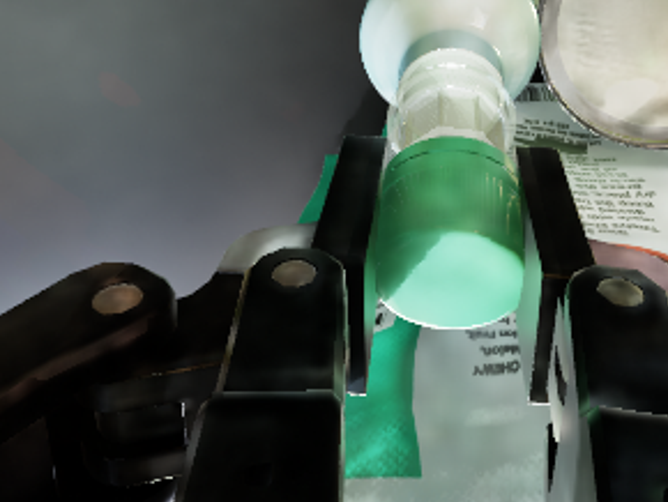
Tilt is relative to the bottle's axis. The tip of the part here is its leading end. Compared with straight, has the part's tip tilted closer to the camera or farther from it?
Closer to the camera.

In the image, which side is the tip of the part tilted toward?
Right

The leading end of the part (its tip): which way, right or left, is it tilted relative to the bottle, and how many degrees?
Right, 2°

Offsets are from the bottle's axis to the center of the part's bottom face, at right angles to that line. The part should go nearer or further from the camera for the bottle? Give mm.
Further, 1.6 mm.

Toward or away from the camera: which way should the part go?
Away from the camera
